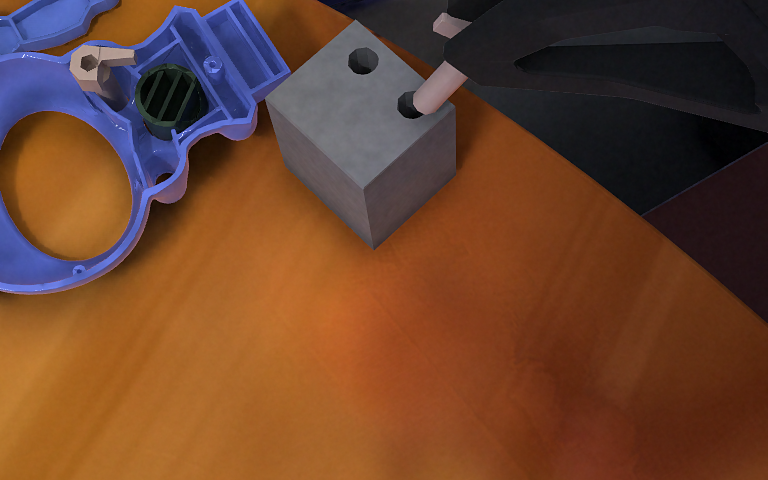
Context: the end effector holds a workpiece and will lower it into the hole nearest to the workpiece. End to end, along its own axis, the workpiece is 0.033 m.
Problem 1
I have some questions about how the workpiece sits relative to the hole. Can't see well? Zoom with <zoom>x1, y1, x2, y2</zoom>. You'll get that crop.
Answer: <zoom>370, 40, 470, 140</zoom>
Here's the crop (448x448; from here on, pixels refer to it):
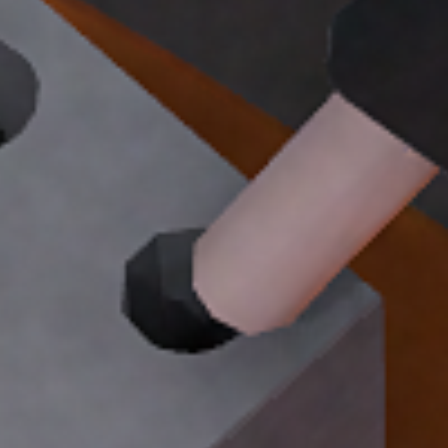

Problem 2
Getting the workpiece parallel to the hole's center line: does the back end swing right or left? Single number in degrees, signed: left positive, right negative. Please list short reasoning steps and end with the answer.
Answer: Lower end at [247, 277]
10 mm back along its center line: [322, 198]
If it were straight, that would be at [242, 183]
The difference has a component of 79.4 px right
At about 19.79 px/mm, that's 79.4 / 19.79 = 4.0 mm
Its back end leans asin(4.0 / 10) = 24° that way, so its lower end points left
So: 24

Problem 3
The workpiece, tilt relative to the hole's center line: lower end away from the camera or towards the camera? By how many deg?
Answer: 4 degrees away

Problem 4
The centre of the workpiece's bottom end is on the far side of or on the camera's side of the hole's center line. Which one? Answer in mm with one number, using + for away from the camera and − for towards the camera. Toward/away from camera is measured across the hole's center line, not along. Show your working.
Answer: Lower end at [247, 277], hole at [190, 289]
Gap along the axis ≈ 3.1 mm
Pushed straight in, it lands at [249, 305]
Its miss has a component of 20.0 px towards the camera
Scale that way ≈ 16.84 px/mm
Offset = 20.0 / 16.84 = 1.2 mm
So: -1.2
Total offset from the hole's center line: 3.3 mm
